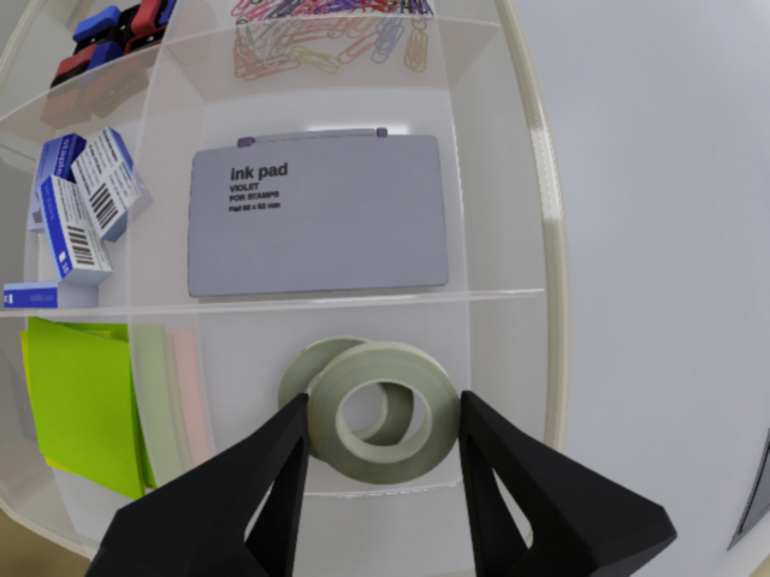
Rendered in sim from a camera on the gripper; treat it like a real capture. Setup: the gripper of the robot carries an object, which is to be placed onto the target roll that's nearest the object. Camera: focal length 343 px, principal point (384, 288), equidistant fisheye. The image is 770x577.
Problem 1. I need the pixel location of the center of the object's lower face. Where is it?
(383, 410)
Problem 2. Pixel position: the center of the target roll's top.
(345, 406)
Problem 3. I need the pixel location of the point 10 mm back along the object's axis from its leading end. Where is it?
(384, 423)
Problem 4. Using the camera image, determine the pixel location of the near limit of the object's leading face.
(380, 340)
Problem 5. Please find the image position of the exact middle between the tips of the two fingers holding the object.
(383, 407)
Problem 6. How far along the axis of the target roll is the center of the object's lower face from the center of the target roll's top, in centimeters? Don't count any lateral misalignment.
0.68 cm
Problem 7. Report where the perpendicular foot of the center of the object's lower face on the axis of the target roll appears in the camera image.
(344, 412)
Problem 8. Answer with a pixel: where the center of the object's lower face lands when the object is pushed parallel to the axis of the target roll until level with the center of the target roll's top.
(382, 404)
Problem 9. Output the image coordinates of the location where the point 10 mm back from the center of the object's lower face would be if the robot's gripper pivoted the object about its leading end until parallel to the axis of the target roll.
(386, 420)
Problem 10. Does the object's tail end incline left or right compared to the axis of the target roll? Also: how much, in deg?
4° left
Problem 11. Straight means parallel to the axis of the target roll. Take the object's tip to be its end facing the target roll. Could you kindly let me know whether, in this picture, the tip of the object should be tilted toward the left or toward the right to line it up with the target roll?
The tip should be tilted toward the left.
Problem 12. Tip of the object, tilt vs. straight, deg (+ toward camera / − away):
5°
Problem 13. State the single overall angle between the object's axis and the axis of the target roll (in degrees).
6
